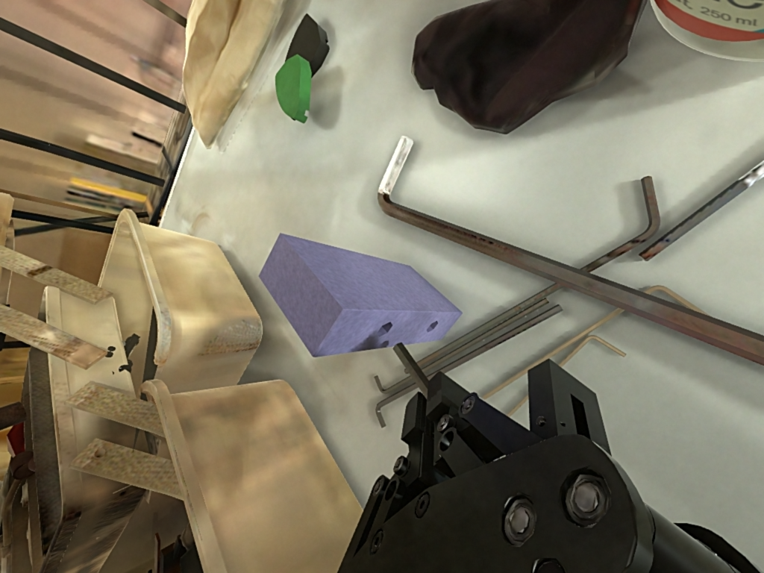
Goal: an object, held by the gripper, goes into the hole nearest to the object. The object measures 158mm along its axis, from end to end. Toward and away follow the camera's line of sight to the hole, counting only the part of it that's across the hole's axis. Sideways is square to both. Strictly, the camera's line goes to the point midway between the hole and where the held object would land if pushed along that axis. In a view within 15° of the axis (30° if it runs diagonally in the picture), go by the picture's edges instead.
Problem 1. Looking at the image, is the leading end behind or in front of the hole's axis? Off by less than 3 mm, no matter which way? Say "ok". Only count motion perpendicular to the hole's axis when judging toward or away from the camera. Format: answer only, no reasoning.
behind

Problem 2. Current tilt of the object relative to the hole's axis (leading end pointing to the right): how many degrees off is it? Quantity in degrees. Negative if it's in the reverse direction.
6

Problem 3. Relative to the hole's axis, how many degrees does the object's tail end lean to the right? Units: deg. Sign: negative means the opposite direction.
-6
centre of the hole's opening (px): (384, 329)
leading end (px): (397, 345)
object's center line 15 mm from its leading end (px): (418, 376)
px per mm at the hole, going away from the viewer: 1.0
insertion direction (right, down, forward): [-0.60, -0.61, 0.51]
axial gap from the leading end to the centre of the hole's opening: 6.4 mm
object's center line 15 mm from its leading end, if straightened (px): (422, 374)
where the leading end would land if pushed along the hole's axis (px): (387, 334)
